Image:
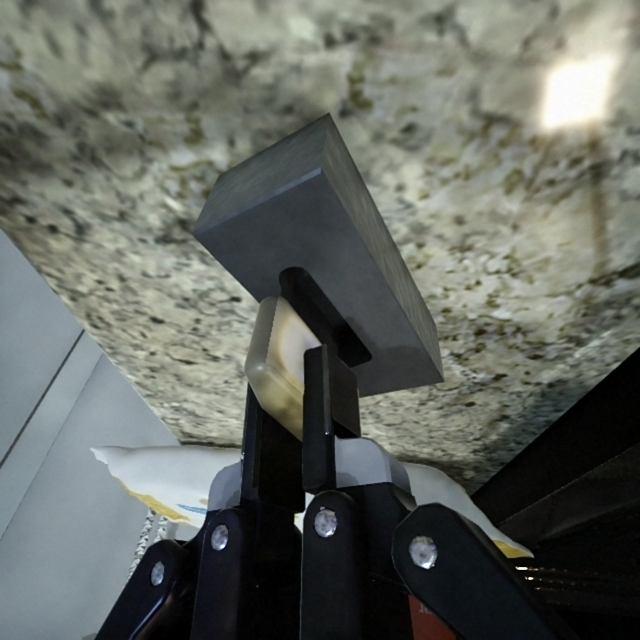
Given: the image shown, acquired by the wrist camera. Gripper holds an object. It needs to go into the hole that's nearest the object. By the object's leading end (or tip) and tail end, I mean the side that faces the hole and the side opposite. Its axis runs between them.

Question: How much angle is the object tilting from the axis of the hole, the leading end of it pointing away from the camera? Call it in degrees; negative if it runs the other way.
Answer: 7
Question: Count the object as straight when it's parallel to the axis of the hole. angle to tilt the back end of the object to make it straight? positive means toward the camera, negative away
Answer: -7°
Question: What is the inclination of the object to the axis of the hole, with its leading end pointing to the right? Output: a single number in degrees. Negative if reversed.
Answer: -2
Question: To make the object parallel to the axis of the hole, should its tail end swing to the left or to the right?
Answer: left
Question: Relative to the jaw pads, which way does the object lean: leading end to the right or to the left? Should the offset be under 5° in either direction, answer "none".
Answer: none
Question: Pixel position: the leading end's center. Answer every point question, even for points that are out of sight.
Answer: [308, 352]
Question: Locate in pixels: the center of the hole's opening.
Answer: [323, 325]
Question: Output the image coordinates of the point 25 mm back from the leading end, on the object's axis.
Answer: [302, 419]
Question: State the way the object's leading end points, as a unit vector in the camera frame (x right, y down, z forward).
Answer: [0.04, -0.69, 0.72]
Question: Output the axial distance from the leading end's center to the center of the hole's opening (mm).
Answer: 12 mm
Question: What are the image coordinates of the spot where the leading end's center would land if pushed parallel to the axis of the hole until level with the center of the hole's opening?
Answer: [311, 325]
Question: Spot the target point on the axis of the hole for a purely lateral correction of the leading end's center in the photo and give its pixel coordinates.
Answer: [321, 353]
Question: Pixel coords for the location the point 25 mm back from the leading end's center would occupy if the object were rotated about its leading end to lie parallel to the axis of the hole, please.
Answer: [299, 424]
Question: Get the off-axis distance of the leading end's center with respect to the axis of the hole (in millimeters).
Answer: 4 mm
